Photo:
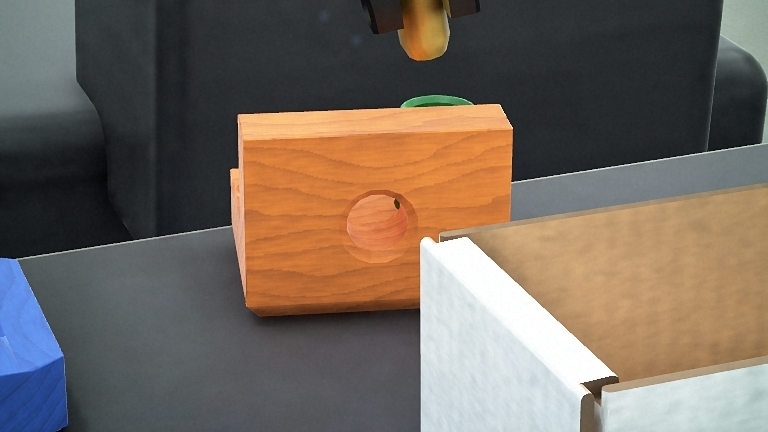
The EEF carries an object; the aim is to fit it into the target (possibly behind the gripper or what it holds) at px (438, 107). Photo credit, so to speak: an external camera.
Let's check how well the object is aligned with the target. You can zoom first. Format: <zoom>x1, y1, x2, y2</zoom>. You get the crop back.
<zoom>310, 0, 510, 200</zoom>
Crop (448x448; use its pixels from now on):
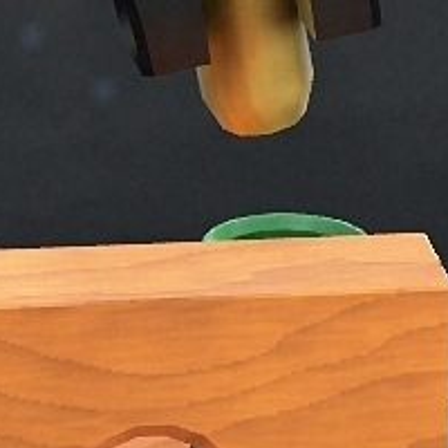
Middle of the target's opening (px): [287, 241]
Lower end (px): [264, 121]
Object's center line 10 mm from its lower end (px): [247, 32]
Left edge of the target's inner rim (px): [214, 240]
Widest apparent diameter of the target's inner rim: 146 px
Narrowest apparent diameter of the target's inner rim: 50 px
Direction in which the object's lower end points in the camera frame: [0.18, 0.90, 0.40]
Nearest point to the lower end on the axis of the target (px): [289, 133]
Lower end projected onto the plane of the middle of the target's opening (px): [263, 229]
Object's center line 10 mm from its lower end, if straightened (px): [266, 30]

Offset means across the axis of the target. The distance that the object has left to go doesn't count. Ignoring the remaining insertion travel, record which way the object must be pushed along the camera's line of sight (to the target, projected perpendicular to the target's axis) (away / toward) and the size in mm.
Toward, 3.8 mm

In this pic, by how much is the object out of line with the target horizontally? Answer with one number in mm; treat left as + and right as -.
+2.6 mm

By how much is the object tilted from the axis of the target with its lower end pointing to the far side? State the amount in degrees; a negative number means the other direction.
1

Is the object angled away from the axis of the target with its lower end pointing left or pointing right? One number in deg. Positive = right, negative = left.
11

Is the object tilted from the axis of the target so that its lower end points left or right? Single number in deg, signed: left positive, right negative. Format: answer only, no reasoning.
-11
